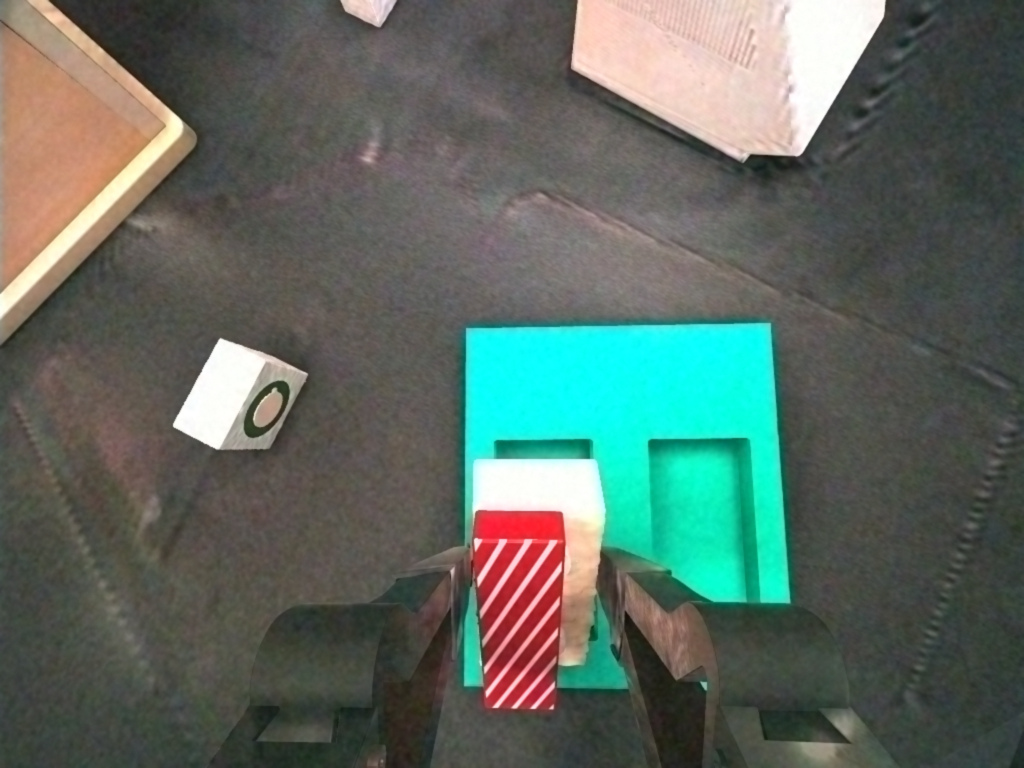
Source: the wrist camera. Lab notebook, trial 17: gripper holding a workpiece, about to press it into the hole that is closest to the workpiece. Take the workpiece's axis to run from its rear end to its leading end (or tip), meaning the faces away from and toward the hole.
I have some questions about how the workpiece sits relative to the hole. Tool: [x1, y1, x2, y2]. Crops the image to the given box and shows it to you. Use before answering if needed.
[320, 348, 740, 768]
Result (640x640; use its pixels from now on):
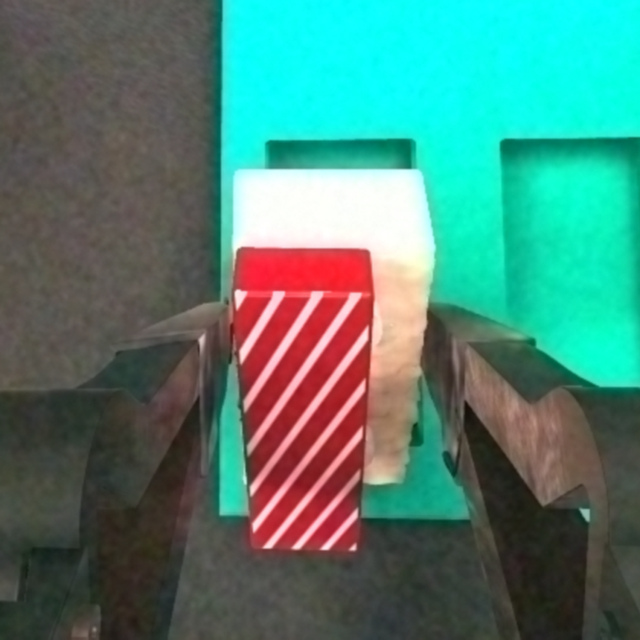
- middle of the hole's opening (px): (342, 289)
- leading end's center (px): (324, 293)
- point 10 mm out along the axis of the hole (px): (342, 297)
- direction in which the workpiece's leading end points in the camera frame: [0.03, -0.51, 0.86]
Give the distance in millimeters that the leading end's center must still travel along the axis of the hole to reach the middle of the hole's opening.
Hard to tell from nearly end-on: about 20 to 40 mm. A side view would settle it.
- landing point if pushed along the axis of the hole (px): (325, 275)
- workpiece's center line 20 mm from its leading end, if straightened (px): (324, 314)
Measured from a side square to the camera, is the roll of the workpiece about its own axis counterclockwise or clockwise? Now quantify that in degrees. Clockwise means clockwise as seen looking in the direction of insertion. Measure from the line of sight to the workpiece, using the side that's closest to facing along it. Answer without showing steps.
1.9° clockwise
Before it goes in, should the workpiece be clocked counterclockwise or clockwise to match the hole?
counterclockwise
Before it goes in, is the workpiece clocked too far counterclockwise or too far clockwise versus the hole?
clockwise
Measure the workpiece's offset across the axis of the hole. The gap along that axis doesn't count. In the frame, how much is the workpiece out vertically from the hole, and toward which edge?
3.2 mm, toward the top edge
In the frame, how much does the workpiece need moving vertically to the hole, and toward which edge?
3.2 mm, toward the bottom edge
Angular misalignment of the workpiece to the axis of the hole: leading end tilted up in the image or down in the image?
up
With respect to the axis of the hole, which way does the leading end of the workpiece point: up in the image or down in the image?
up
